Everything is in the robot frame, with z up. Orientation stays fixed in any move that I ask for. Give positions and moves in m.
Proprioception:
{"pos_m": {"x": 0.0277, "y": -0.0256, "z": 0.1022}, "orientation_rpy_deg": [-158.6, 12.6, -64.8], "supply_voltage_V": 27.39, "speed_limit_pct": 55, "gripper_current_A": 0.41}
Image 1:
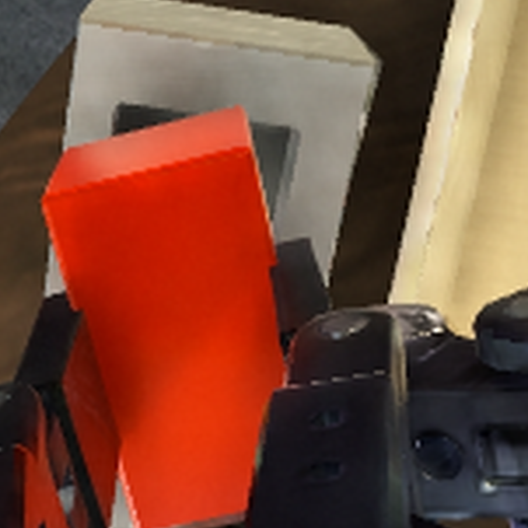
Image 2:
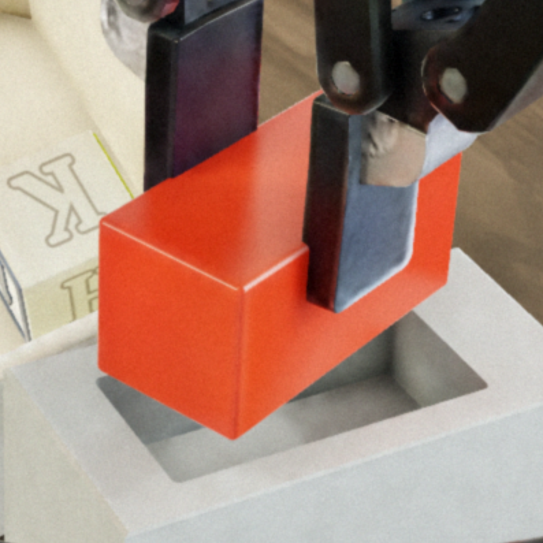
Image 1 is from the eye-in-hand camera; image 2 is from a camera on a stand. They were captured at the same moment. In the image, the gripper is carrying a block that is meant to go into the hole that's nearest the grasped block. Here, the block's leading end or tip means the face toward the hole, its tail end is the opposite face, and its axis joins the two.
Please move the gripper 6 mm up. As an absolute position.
{"x": 0.0277, "y": -0.0256, "z": 0.1082}
